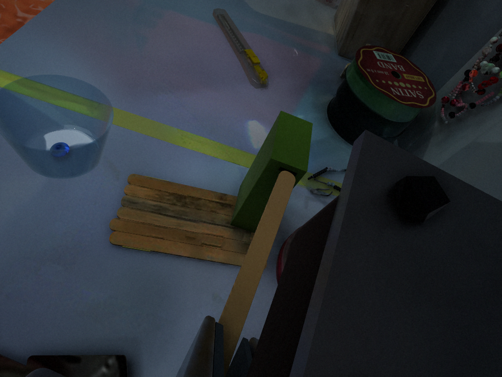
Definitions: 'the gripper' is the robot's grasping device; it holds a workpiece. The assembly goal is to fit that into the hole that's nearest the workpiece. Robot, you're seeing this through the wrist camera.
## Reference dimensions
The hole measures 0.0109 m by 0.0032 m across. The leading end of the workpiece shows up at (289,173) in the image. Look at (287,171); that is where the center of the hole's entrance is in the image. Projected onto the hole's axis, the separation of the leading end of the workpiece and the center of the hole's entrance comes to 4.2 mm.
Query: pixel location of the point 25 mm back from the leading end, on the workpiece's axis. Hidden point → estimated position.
(275,208)
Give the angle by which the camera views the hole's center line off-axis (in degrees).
50.5
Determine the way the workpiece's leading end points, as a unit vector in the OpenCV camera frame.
[0.34, -0.73, 0.59]
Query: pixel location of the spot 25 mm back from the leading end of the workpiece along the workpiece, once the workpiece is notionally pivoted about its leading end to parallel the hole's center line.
(282,211)
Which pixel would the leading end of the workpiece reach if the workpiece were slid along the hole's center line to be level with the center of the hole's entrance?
(289,167)
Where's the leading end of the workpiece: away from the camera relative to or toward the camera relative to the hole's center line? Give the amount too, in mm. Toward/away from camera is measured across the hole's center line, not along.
4.1 mm toward
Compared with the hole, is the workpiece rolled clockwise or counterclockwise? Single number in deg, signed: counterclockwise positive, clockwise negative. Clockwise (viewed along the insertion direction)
-1.2
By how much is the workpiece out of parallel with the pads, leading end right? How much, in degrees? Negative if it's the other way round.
0.0
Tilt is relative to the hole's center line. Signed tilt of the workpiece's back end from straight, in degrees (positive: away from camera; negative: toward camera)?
-2.7°
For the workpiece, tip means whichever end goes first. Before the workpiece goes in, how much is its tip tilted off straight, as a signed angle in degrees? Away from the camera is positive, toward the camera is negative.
+2.7°
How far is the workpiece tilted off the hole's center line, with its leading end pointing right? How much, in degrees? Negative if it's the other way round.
9.0
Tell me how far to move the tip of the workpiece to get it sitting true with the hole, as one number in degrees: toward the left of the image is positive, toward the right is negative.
9.0°
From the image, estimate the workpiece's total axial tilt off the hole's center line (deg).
9.4
